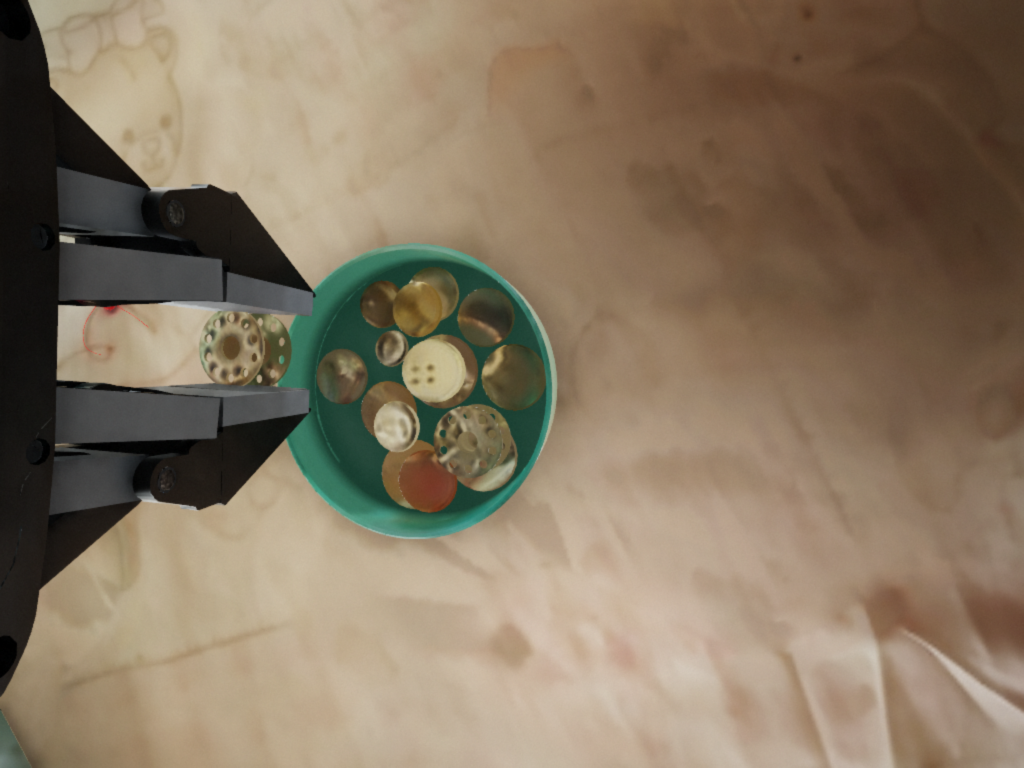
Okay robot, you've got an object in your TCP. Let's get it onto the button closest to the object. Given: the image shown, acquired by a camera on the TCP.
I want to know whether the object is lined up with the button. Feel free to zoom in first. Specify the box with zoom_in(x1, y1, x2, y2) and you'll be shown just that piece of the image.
zoom_in(230, 250, 490, 510)
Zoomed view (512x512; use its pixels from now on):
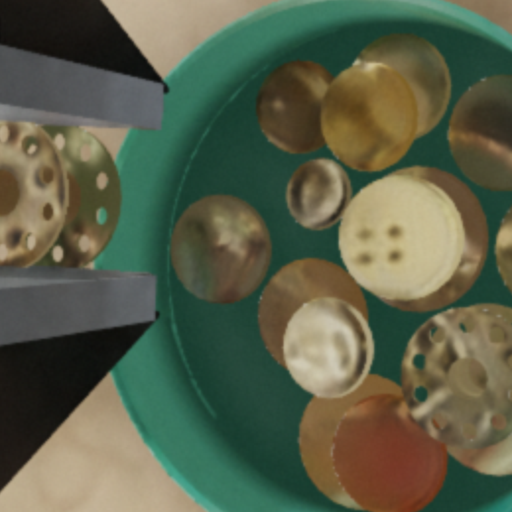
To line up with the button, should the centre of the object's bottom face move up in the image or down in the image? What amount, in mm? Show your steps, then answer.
Leading end at (60, 198), button at (217, 249)
Gap along the axis ≈ 30.0 mm
Pushed straight on, it lands at (174, 202)
Its miss has a component of 46.6 px up in the image
Scale that way ≈ 6.14 px/mm
Offset = 46.6 / 6.14 = 7.6 mm
Answer: 7.6 mm down
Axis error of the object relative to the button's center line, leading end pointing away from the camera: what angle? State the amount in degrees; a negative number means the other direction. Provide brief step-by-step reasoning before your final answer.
If it were straight, the object would be seen about 35° from end-on
It's seen about 39° from end-on
Its rear end leans 39 - 35 = 4° away from the camera, so its leading end points toward the camera
Answer: -4
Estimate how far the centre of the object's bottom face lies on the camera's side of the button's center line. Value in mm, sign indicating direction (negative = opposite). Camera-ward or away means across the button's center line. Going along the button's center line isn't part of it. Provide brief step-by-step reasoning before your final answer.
Leading end at (60, 198), button at (217, 249)
Gap along the axis ≈ 30.0 mm
Pushed straight on, it lands at (174, 202)
Its miss has a component of 42.0 px away from the camera
Scale that way ≈ 5.57 px/mm
Offset = 42.0 / 5.57 = 7.5 mm
Answer: -7.5
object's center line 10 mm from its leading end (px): (8, 196)
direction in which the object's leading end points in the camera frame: [0.30, -0.02, 0.96]
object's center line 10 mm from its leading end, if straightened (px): (13, 196)
